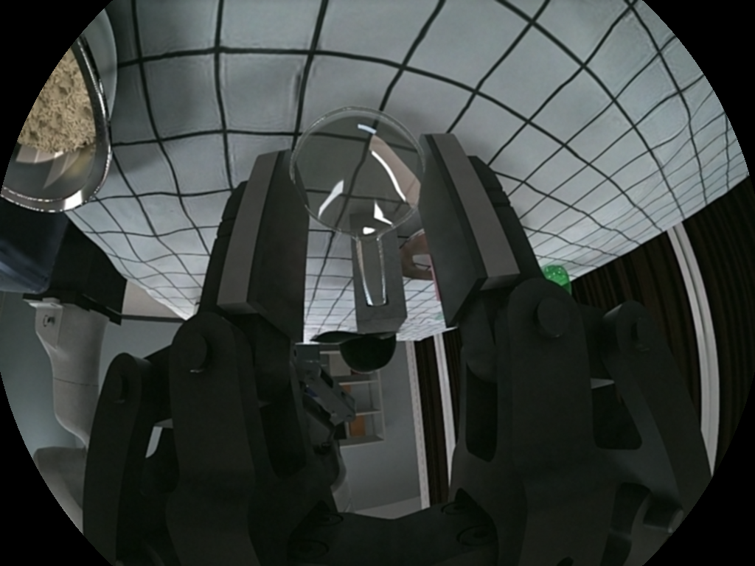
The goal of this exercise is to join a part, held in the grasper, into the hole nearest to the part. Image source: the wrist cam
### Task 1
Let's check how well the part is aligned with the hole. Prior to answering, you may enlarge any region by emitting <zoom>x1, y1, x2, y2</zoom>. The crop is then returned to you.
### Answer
<zoom>330, 250, 430, 350</zoom>
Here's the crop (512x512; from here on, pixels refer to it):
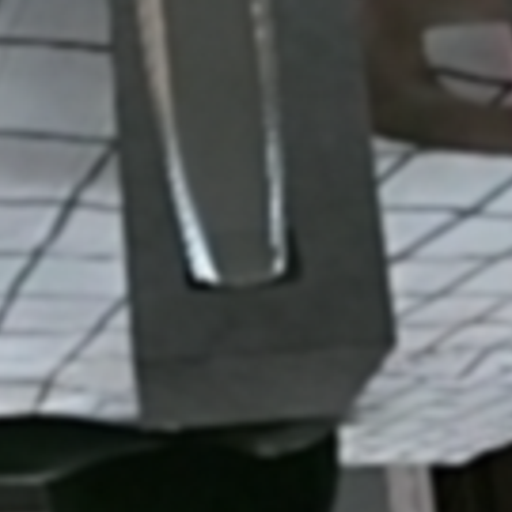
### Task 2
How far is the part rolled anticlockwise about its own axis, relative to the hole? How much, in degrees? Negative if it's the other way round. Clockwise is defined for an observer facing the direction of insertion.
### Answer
-1
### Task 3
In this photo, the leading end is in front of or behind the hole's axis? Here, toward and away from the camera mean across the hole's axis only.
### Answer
in front
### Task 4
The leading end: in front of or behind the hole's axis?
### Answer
in front
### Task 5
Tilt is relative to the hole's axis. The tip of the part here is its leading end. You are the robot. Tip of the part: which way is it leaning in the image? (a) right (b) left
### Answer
a
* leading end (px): (241, 274)
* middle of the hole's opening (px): (242, 258)
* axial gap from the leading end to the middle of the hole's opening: 3 mm
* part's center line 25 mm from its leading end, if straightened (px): (253, 210)
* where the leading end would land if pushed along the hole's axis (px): (239, 282)
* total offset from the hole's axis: 3 mm
